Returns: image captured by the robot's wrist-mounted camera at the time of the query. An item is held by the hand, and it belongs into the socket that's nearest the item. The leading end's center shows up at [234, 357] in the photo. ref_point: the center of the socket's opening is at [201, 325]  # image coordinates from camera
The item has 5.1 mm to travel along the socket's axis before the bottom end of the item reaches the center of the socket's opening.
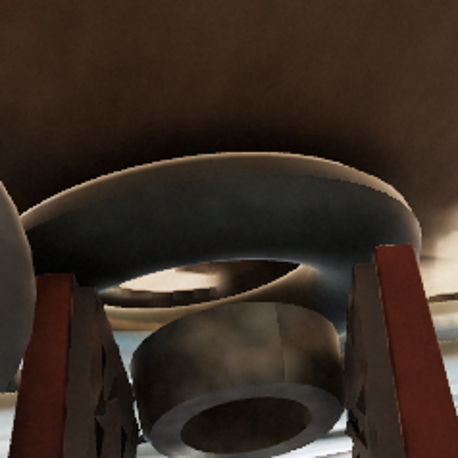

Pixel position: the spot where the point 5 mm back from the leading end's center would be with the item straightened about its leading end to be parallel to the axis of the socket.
[242, 401]
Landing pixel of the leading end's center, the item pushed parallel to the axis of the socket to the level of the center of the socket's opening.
[226, 314]
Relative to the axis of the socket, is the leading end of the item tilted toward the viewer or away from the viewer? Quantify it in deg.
away, 11°
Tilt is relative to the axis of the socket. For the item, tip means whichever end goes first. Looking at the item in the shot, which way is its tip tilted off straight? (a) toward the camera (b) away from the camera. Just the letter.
b
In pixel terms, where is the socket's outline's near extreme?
[189, 270]
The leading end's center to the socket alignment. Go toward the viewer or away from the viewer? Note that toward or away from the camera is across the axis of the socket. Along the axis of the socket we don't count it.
away
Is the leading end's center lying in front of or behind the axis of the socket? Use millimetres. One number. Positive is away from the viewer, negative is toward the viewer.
-2.3
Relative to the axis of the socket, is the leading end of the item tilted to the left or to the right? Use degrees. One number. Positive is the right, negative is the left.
1
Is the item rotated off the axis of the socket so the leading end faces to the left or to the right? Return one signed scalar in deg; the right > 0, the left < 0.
1
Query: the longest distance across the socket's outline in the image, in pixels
293 px
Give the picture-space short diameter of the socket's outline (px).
97 px
